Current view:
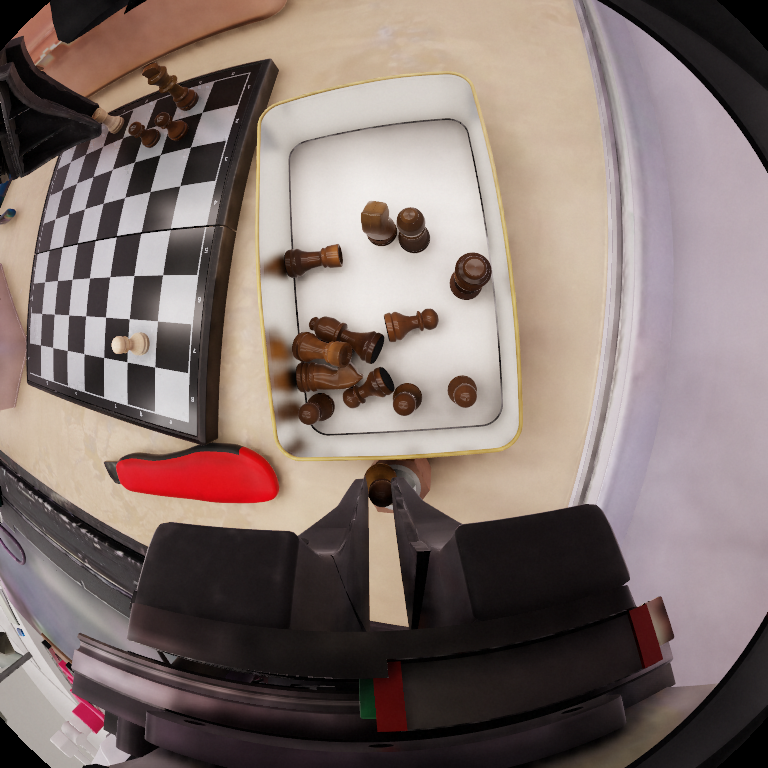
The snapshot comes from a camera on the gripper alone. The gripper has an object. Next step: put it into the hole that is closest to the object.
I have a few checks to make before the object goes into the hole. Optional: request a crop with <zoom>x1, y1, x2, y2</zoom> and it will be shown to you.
<zoom>330, 400, 460, 530</zoom>
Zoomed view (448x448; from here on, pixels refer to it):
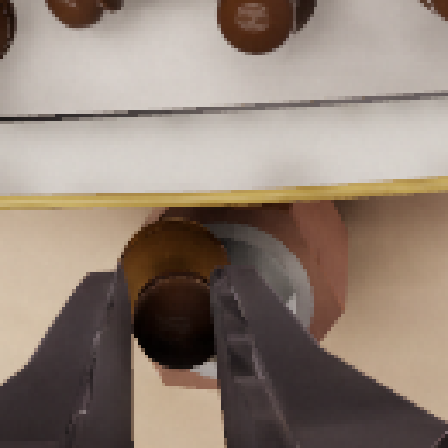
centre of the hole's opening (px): (225, 303)
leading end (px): (173, 268)
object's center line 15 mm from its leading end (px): (177, 302)
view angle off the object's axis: 17.3°
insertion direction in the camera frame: [0.14, -0.13, 0.98]
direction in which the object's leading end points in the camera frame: [-0.05, -0.03, 1.00]
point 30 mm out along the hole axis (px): (198, 398)
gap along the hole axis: 6.2 mm
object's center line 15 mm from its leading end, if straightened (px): (155, 311)
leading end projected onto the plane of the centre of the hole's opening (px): (179, 253)
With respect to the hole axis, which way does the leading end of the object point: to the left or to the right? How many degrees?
8.9° left
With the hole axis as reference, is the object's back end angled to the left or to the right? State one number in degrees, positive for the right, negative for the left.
8.9
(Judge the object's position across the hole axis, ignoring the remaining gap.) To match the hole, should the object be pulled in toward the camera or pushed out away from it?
Pushed out
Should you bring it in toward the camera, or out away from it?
Out away from it
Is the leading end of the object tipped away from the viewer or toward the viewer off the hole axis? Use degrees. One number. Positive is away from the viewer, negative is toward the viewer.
8.5
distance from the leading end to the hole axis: 10.4 mm
